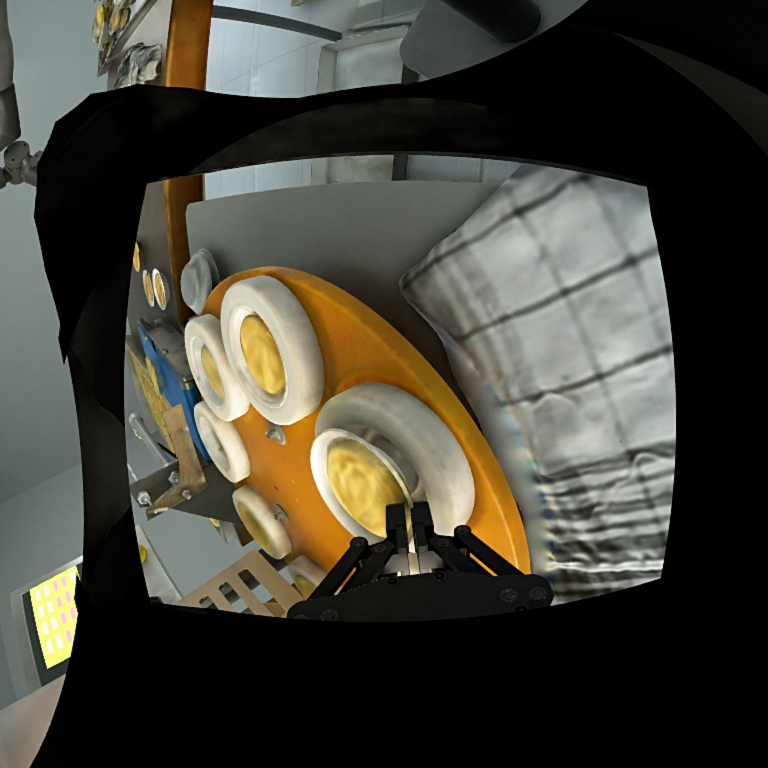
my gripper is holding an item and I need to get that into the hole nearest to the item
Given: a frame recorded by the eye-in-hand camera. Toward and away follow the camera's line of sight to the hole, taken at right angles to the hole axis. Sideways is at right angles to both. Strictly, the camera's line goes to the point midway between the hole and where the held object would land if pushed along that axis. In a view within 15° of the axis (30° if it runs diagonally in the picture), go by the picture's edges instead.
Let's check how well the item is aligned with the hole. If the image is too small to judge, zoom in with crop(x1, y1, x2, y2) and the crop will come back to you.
crop(280, 380, 520, 620)
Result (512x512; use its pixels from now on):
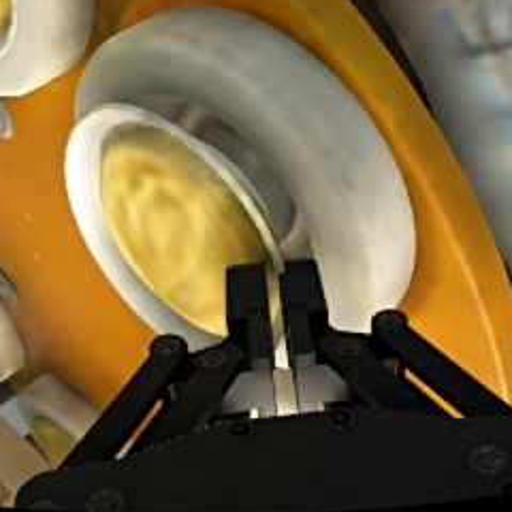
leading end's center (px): (205, 215)
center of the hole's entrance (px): (205, 218)
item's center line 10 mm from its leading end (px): (178, 235)
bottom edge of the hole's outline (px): (288, 324)
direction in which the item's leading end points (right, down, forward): [0.65, -0.34, 0.68]
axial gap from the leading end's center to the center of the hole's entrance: 2.4 mm
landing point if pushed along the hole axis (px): (211, 211)
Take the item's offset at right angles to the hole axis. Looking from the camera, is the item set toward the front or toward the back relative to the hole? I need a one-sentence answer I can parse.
It is set toward the front.
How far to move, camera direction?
4.6 mm away from the camera.
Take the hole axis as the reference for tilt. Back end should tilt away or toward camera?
away
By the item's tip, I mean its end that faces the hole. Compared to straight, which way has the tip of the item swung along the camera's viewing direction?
Away from the camera
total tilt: 2°
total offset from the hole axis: 4.7 mm
